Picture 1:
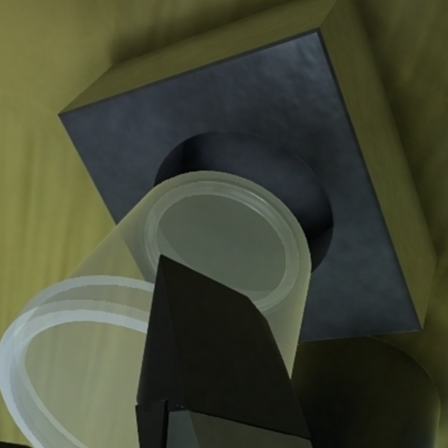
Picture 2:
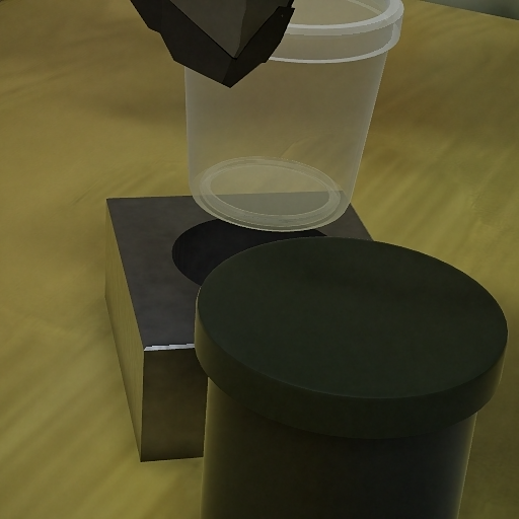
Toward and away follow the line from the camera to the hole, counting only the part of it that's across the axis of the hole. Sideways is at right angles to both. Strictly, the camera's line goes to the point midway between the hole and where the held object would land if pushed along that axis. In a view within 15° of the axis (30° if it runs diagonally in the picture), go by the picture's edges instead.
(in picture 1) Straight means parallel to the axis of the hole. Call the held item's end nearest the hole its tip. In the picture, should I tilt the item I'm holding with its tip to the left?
No
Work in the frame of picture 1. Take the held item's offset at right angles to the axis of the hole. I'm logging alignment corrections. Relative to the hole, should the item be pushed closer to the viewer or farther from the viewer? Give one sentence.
It should be pushed farther from the viewer.
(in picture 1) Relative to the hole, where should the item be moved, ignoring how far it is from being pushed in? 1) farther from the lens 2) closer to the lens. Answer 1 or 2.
1
